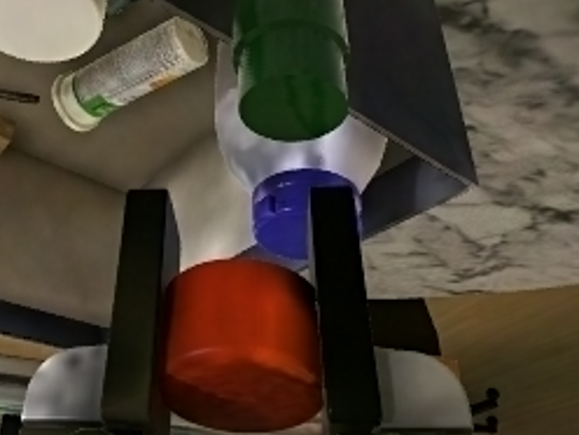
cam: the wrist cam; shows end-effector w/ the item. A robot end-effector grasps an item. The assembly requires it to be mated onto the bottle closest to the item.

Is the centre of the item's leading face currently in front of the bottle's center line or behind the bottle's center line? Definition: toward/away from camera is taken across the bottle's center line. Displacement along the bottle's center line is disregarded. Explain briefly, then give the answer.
Leading end at (241, 304), bottle at (292, 110)
Gap along the axis ≈ 43.9 mm
Pushed straight on, it lands at (243, 94)
Its miss has a component of 16.6 px toward the viewer
Scale that way ≈ 3.03 px/mm
Offset = 16.6 / 3.03 = 5.5 mm
Final answer: In front
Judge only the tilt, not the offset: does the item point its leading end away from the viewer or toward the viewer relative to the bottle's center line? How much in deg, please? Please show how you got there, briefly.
Leading end at (241, 304)
10 mm back along its center line: (240, 363)
If it were straight, that would be at (240, 367)
The difference has a component of 3.3 px toward the viewer
At about 2.35 px/mm, that's 3.3 / 2.35 = 1.4 mm
Its back end leans asin(1.4 / 10) = 8° that way, so its leading end points away from the viewer
Final answer: 8° away
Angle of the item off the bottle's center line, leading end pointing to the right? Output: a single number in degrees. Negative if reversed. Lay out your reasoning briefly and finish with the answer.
Leading end at (241, 304)
10 mm back along its center line: (240, 363)
If it were straight, that would be at (240, 367)
The difference has a component of 0.4 px to the right
At about 6.56 px/mm, that's 0.4 / 6.56 = 0.1 mm
Its back end leans asin(0.1 / 10) = 1° that way, so its leading end points to the left
Final answer: -1
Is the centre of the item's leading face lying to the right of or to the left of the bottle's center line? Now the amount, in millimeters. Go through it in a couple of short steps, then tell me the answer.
Leading end at (241, 304), bottle at (292, 110)
Gap along the axis ≈ 43.9 mm
Pushed straight on, it lands at (243, 94)
Its miss has a component of 48.9 px to the left
Scale that way ≈ 4.9 px/mm
Offset = 48.9 / 4.9 = 10.0 mm
Final answer: 10.0 mm left
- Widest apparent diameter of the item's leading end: 159 px
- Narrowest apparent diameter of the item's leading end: 88 px
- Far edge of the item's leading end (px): (244, 345)
